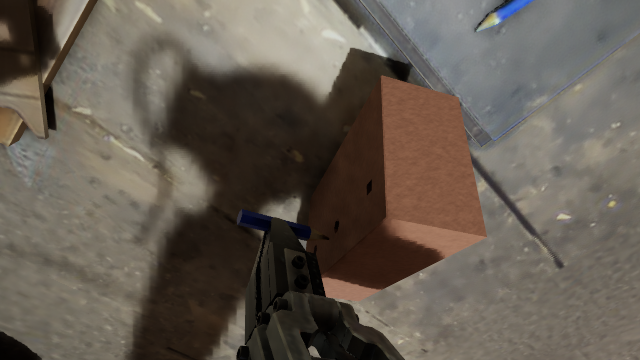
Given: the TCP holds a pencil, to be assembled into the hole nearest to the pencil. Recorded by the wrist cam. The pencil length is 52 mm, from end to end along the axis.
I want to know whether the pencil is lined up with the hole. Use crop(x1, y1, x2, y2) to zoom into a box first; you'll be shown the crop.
crop(270, 180, 370, 280)
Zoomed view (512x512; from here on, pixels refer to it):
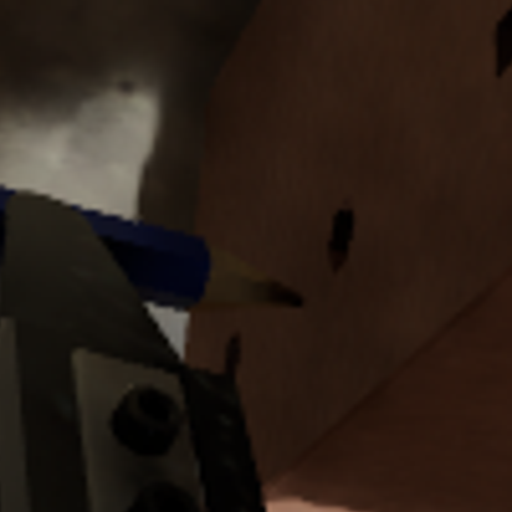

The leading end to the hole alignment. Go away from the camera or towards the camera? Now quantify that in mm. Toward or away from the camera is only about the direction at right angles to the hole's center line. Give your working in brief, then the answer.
Leading end at (301, 301), hole at (341, 234)
Gap along the axis ≈ 2.4 mm
Pushed straight in, it lands at (322, 305)
Its miss has a component of 6.8 px away from the camera
Scale that way ≈ 2.51 px/mm
Offset = 6.8 / 2.51 = 2.7 mm
So: Towards, 2.7 mm

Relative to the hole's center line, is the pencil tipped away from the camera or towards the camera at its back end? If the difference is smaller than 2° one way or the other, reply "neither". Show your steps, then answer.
If it were straight, the pencil would be seen about 75° from end-on
It's seen about 60° from end-on
Its back end leans 75 - 60 = 15° towards the camera, so its leading end points away from the camera
So: Towards

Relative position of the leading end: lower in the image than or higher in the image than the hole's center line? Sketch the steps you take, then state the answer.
Leading end at (301, 301), hole at (341, 234)
Gap along the axis ≈ 2.4 mm
Pushed straight in, it lands at (322, 305)
Its miss has a component of 73.2 px down in the image
Scale that way ≈ 9.29 px/mm
Offset = 73.2 / 9.29 = 7.9 mm
So: Lower

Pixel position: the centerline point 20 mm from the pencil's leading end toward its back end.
(139, 261)

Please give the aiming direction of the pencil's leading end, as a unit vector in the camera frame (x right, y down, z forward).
[0.85, 0.28, 0.43]
